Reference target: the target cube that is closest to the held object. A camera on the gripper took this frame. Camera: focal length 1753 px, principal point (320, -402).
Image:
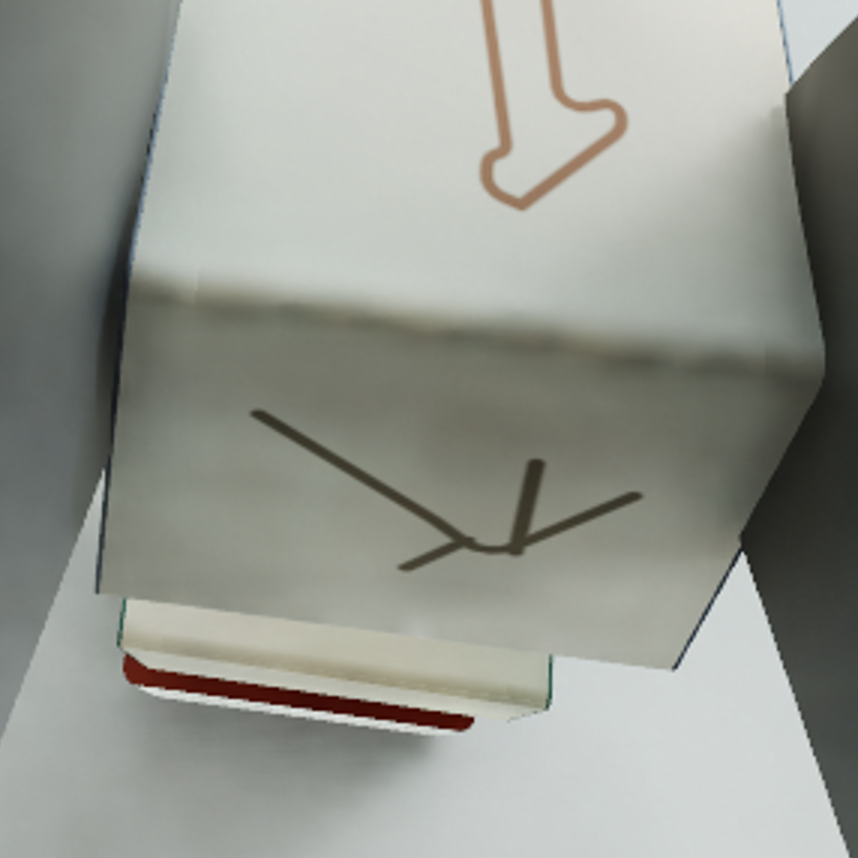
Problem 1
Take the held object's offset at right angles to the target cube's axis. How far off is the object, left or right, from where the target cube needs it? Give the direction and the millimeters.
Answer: 1.5 mm right
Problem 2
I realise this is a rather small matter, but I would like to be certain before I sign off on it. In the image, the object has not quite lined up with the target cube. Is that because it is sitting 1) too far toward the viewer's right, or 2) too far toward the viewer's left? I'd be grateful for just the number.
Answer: 1
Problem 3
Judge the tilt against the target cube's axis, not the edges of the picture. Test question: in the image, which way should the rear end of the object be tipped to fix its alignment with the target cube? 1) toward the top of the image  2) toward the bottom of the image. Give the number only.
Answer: 2
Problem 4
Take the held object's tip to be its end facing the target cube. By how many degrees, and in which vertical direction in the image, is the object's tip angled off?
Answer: 19° down
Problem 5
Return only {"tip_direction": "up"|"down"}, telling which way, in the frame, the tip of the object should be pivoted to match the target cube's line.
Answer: {"tip_direction": "up"}
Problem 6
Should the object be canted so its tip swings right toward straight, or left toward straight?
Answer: Right
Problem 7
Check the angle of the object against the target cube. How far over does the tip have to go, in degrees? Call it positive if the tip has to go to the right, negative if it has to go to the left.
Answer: +5°
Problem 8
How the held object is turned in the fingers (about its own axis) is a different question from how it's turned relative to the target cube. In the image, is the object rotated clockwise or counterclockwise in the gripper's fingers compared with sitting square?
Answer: counterclockwise
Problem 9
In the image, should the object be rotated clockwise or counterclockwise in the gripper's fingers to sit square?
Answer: clockwise
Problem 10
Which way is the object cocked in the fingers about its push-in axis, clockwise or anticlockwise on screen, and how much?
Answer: anticlockwise, 2°
